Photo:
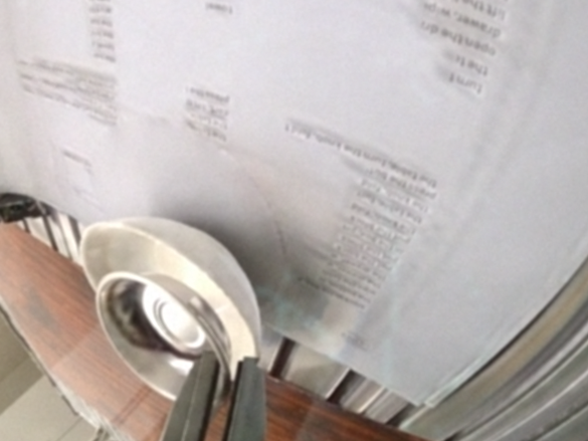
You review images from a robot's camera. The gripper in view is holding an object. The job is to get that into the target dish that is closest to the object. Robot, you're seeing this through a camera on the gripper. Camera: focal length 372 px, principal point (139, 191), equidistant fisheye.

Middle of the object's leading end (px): (181, 323)
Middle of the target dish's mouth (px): (159, 311)
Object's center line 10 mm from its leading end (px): (164, 338)
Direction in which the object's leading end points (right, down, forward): [0.68, -0.37, 0.64]
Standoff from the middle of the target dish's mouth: 7.7 mm
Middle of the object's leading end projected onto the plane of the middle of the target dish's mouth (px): (192, 309)
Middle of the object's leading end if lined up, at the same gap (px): (149, 322)
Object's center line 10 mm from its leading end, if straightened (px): (165, 341)
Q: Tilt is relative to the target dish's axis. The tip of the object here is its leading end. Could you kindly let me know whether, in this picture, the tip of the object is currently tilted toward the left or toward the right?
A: The tip is tilted toward the right.
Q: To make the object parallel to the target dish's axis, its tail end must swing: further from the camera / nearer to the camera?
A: Further
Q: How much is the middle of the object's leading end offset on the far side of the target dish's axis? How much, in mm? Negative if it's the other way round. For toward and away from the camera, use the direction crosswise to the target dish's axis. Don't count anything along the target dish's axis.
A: -21.4
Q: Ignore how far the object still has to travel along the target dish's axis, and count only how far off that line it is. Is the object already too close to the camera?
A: Yes
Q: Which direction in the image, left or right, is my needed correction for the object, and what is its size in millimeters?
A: Left, 10.3 mm
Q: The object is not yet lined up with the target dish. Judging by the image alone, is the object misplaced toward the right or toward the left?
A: Toward the right
